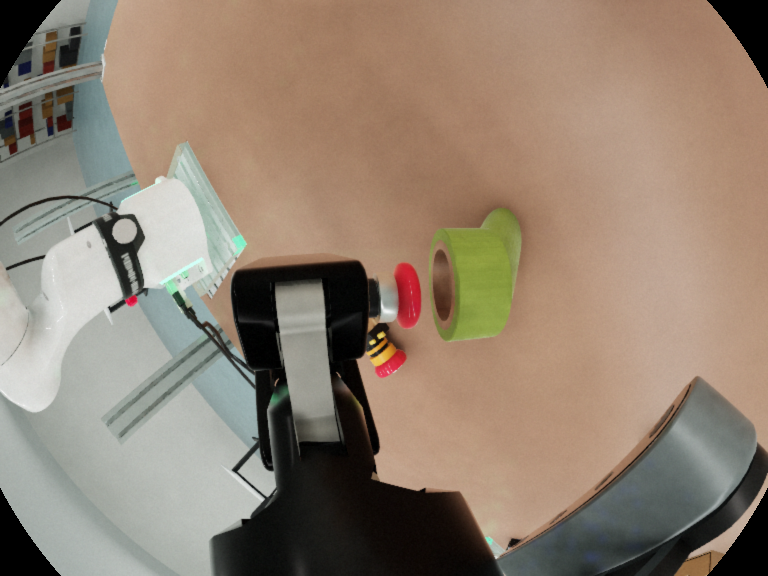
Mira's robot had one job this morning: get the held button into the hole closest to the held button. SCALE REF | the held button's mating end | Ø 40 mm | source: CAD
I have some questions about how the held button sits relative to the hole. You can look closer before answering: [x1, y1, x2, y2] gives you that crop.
[350, 220, 500, 370]
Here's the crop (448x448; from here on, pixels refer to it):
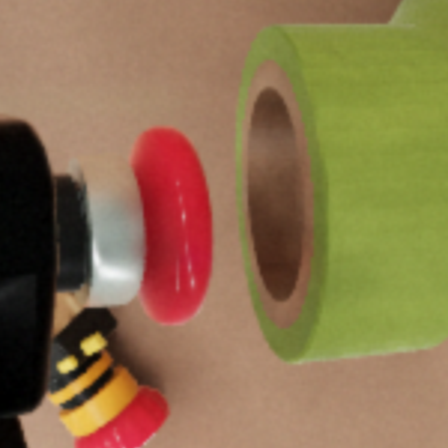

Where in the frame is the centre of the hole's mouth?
[272, 194]

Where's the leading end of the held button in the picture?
[188, 224]

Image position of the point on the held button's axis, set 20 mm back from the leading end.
[91, 230]

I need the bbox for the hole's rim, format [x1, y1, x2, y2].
[246, 86, 304, 302]

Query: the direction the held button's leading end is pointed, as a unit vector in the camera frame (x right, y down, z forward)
[0.97, -0.06, 0.22]

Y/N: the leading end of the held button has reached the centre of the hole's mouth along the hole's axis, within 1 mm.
No

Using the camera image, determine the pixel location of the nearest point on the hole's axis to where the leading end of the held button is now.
[189, 199]

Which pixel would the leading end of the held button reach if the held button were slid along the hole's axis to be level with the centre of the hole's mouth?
[270, 218]

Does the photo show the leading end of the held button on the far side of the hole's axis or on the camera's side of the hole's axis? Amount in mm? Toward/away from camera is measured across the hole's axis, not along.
Unclear from this view: probably between 0.0 mm and 11.0 mm to the far side. I'd look again from closer, or from another side.

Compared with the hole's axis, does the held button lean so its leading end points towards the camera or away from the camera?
Away

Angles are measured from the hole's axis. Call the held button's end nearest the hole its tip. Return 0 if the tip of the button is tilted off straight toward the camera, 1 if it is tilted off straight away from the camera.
1

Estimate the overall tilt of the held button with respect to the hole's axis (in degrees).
9 deg
